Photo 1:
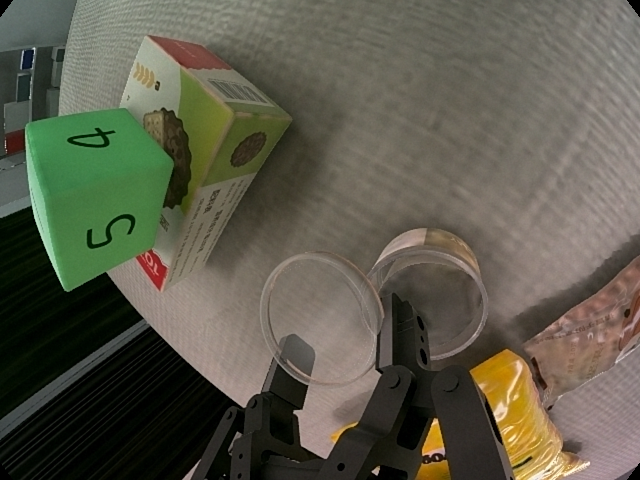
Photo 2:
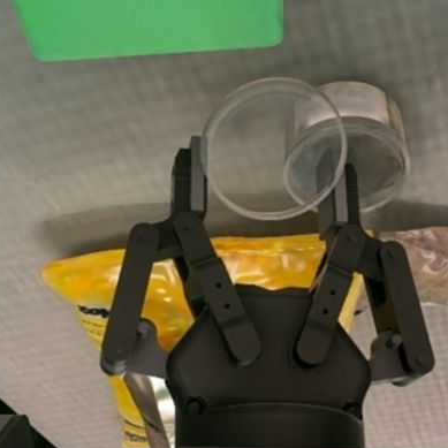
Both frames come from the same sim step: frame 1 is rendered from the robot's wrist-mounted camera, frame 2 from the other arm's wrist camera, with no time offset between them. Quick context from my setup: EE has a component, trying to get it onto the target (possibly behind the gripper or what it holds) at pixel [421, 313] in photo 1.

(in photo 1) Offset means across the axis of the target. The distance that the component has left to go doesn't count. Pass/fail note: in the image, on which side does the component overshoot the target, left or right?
Left
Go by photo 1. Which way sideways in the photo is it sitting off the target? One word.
left
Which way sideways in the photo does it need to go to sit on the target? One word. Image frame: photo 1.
right
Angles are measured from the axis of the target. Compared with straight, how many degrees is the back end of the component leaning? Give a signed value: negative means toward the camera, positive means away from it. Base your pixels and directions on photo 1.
-17°
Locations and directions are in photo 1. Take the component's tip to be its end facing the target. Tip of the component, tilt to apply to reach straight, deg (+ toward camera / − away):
17°
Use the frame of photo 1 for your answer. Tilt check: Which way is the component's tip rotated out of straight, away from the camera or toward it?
The tip is rotated 17° away from the camera.
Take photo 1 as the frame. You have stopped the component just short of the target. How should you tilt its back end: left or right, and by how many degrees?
Right, 14°
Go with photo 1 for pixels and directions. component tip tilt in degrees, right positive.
14
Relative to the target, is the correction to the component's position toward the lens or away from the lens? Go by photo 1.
Toward the lens
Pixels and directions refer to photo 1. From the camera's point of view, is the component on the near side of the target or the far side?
The far side.
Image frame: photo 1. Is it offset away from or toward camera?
Away
